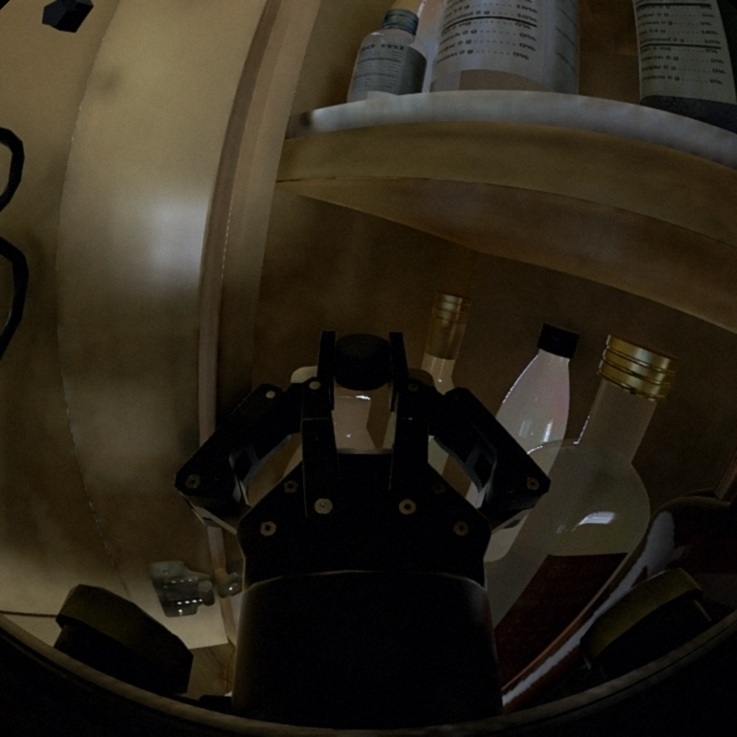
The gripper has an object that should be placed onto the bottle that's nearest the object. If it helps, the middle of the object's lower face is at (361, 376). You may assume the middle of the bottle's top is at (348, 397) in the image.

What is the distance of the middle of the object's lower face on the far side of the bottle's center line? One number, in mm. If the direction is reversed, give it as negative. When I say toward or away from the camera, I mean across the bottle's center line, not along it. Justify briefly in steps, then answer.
Leading end at (361, 376), bottle at (348, 397)
Gap along the axis ≈ 13.1 mm
Pushed straight on, it lands at (357, 398)
Its miss has a component of 0.2 px farther from the camera
Scale that way ≈ 0.73 px/mm
Offset = 0.2 / 0.73 = 0.3 mm
=> 0.3
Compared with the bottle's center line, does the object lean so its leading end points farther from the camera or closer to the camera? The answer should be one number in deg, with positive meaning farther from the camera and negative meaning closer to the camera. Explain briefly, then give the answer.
Leading end at (361, 376)
10 mm back along its center line: (361, 359)
If it were straight, that would be at (364, 358)
The difference has a component of 1.1 px closer to the camera
At about 0.56 px/mm, that's 1.1 / 0.56 = 2.0 mm
Its upper end leans asin(2.0 / 10) = 12° that way, so its leading end points farther from the camera
=> 12
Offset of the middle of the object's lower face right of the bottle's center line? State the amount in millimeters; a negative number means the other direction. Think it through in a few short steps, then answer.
Leading end at (361, 376), bottle at (348, 397)
Gap along the axis ≈ 13.1 mm
Pushed straight on, it lands at (357, 398)
Its miss has a component of 8.6 px right
Scale that way ≈ 1.83 px/mm
Offset = 8.6 / 1.83 = 4.7 mm
=> 4.7
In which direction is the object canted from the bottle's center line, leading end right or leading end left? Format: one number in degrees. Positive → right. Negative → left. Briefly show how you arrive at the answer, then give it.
Leading end at (361, 376)
10 mm back along its center line: (361, 359)
If it were straight, that would be at (364, 358)
The difference has a component of 2.5 px left
At about 1.91 px/mm, that's 2.5 / 1.91 = 1.3 mm
Its upper end leans asin(1.3 / 10) = 7° that way, so its leading end points right
=> 7
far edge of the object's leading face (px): (362, 362)
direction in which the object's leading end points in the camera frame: [-0.04, 0.87, 0.49]
